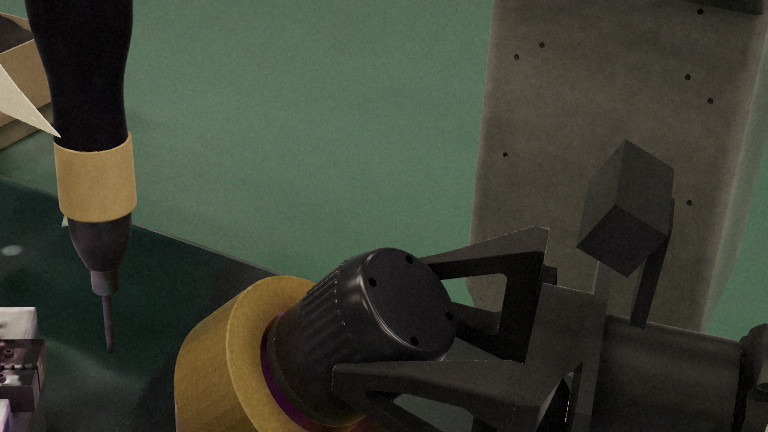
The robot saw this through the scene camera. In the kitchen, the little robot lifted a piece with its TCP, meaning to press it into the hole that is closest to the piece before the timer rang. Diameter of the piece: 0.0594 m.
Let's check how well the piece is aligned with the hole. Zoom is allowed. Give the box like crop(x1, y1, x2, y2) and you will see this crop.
crop(200, 152, 480, 432)
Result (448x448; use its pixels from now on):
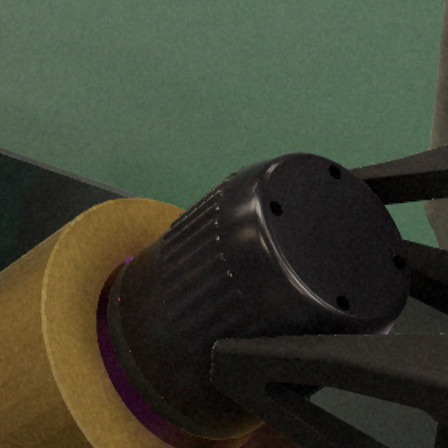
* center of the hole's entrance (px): (184, 352)
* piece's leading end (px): (190, 345)
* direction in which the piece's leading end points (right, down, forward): [-0.62, 0.51, 0.59]
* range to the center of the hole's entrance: 52.7 cm
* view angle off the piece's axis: 46.8°
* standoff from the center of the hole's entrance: 0.22 cm
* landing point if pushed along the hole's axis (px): (185, 348)
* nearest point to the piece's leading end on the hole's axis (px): (189, 348)
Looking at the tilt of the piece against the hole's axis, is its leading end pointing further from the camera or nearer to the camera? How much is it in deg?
further, 0.8°
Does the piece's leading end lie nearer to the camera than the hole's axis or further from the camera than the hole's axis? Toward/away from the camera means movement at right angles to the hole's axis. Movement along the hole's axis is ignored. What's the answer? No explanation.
further
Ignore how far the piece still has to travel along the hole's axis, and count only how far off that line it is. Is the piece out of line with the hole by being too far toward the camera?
No
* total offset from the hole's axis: 0.14 cm
